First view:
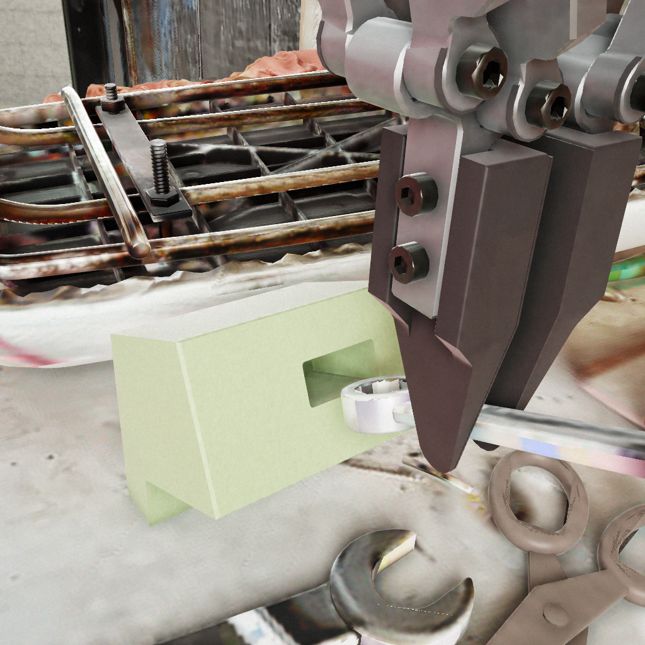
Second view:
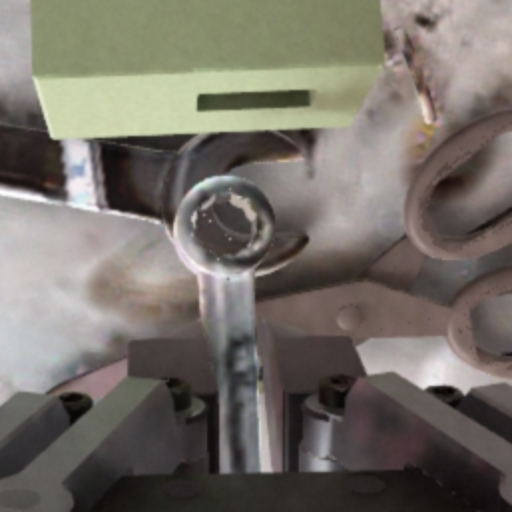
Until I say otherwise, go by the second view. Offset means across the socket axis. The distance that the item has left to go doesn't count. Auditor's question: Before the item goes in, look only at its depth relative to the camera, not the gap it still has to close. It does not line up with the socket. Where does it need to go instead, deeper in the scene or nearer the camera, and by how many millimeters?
Nearer the camera, 1.9 mm
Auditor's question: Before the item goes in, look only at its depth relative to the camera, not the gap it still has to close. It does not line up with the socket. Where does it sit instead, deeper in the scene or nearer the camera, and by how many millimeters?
Deeper in the scene, 1.9 mm
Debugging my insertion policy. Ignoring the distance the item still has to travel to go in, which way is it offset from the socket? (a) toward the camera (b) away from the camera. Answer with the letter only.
b
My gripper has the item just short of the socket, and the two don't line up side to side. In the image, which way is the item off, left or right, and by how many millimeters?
Left, 7.0 mm
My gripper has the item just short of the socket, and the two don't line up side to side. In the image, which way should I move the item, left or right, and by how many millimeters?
Right, 7.0 mm
